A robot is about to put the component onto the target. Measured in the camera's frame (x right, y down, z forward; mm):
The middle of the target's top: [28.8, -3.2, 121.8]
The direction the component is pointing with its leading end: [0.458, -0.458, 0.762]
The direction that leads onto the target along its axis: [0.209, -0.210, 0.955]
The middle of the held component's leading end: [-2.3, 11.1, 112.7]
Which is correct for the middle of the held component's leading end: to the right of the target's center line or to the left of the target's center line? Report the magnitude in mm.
left, 27.9 mm

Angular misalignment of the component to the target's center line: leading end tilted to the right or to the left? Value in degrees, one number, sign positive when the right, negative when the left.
15.8

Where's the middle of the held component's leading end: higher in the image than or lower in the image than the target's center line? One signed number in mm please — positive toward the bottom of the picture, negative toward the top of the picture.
12.0

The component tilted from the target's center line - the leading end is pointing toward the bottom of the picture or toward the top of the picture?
up
